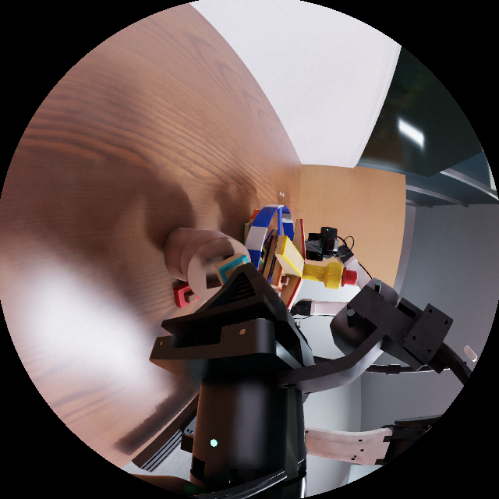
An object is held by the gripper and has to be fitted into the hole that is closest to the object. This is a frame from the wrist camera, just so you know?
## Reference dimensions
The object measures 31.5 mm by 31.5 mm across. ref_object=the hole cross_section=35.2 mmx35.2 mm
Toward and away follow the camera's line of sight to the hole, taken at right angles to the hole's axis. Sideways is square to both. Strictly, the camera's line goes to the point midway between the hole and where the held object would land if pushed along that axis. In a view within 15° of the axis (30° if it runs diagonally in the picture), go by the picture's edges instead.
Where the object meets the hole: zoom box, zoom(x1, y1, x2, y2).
zoom(170, 230, 270, 330)
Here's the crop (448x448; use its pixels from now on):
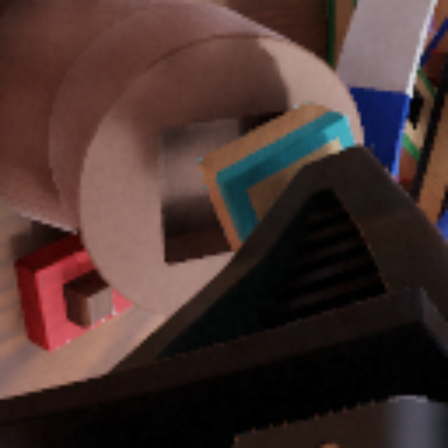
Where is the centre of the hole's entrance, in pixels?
(230, 187)
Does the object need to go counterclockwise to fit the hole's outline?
No
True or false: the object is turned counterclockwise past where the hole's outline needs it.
True
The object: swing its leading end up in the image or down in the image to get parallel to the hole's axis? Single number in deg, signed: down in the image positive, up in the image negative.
-5
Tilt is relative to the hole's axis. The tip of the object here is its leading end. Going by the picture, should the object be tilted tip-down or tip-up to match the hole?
tip-up
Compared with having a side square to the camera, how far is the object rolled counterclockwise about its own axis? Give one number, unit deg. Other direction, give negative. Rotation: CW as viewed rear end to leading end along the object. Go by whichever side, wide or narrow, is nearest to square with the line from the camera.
-32
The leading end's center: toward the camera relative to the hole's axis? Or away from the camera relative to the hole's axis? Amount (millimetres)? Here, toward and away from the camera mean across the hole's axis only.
Away, 3.1 mm
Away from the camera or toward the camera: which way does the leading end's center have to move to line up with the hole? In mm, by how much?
Toward, 3.1 mm
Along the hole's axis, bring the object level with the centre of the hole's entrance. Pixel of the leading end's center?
(260, 172)
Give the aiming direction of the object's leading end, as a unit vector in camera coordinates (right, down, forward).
[-0.55, -0.20, 0.81]
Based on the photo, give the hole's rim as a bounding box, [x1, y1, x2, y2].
[157, 108, 298, 266]
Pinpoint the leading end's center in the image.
(275, 186)
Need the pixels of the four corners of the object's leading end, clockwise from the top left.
(193, 159), (311, 97), (346, 208), (240, 272)
